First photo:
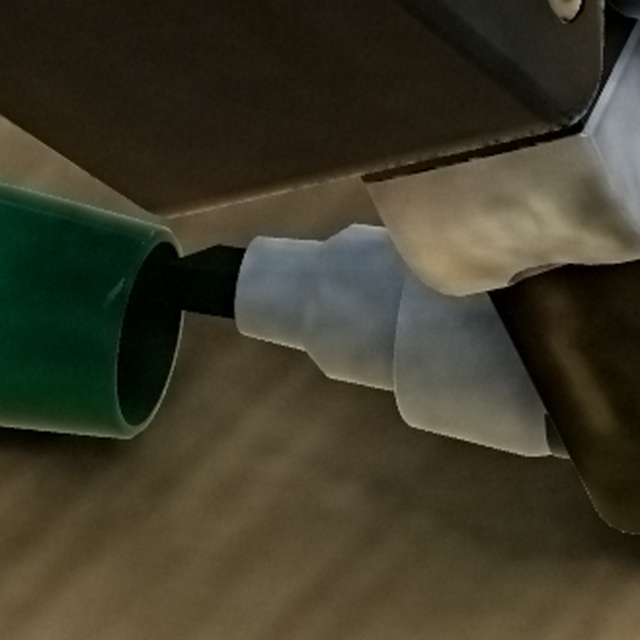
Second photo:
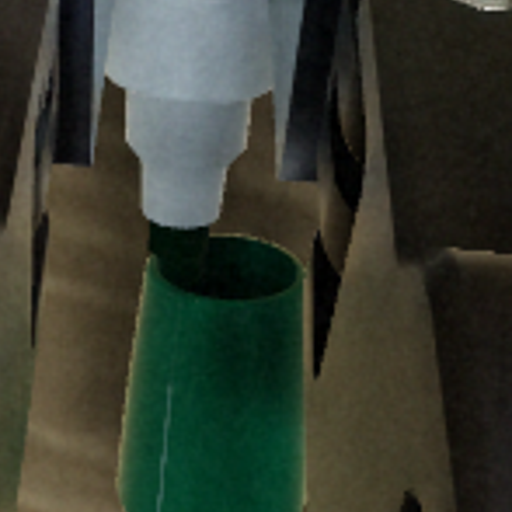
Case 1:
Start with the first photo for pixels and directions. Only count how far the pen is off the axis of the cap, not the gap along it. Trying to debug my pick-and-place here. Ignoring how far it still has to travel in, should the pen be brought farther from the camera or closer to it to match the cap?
Closer
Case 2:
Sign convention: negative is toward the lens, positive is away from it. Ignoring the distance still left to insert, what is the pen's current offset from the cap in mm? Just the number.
1.6
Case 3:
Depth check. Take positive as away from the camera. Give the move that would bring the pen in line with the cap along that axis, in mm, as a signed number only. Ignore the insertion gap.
-1.6
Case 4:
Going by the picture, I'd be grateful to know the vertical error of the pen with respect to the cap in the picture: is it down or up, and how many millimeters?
Up, 4.3 mm
